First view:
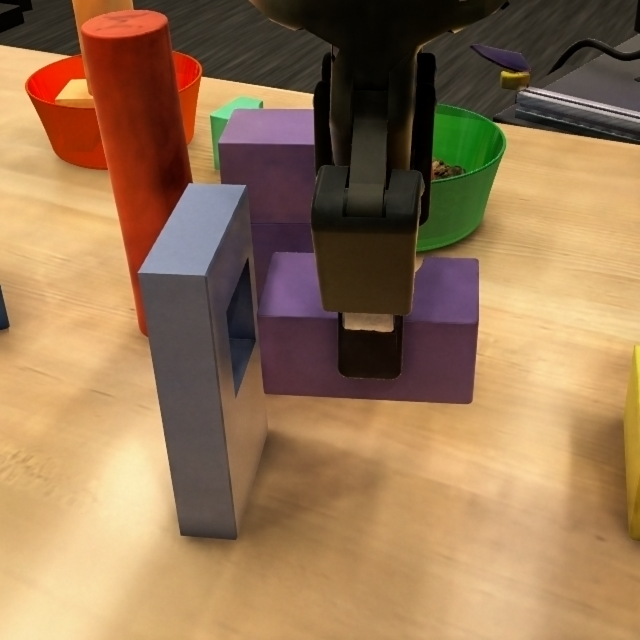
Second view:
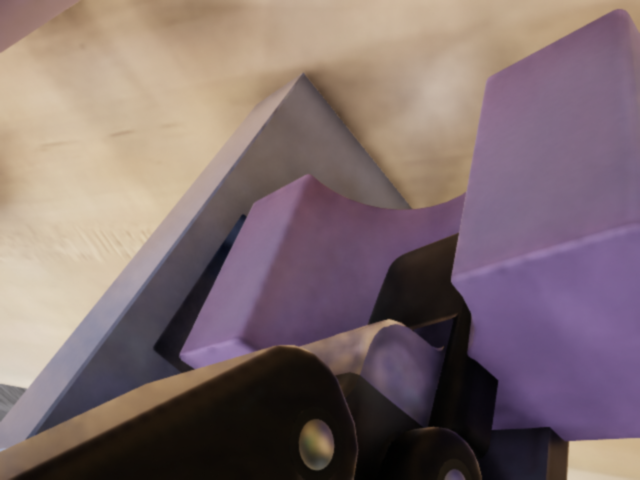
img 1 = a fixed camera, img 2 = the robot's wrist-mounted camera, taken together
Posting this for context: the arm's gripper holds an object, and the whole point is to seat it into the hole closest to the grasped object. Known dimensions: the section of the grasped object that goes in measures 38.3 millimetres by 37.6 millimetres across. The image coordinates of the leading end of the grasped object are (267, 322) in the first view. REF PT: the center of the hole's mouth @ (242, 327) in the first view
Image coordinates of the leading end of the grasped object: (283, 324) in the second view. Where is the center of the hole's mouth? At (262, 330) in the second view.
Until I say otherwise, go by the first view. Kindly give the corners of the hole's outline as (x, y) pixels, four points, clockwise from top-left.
(248, 255), (255, 340), (235, 400), (226, 311)
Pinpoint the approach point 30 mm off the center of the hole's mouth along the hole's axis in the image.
(322, 331)
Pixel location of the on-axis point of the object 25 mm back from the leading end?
(334, 325)
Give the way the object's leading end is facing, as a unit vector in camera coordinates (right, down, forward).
[-0.99, -0.04, 0.12]
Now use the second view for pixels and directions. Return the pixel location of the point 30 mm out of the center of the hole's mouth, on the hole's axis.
(364, 303)
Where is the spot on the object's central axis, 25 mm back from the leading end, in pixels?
(374, 298)
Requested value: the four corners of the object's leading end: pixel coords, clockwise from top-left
(251, 202), (362, 301), (318, 453), (173, 357)
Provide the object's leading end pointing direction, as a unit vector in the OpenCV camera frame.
[-0.69, 0.28, 0.67]
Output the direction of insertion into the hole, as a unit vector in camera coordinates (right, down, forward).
[-0.70, 0.27, 0.66]
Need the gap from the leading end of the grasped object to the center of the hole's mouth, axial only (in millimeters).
9.4
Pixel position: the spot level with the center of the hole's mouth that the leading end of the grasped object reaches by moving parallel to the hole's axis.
(255, 331)
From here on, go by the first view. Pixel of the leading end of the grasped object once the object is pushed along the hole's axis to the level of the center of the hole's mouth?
(242, 321)
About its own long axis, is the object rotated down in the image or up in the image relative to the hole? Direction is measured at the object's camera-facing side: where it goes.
Down
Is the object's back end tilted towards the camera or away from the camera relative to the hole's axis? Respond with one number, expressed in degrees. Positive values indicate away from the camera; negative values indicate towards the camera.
1
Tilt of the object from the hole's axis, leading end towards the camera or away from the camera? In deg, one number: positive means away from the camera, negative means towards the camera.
-1
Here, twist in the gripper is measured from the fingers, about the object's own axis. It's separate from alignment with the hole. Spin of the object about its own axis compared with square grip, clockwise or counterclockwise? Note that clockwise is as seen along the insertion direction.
Counterclockwise
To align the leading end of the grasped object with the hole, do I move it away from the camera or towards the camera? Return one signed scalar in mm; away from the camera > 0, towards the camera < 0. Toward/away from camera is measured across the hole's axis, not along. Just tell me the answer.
-0.3
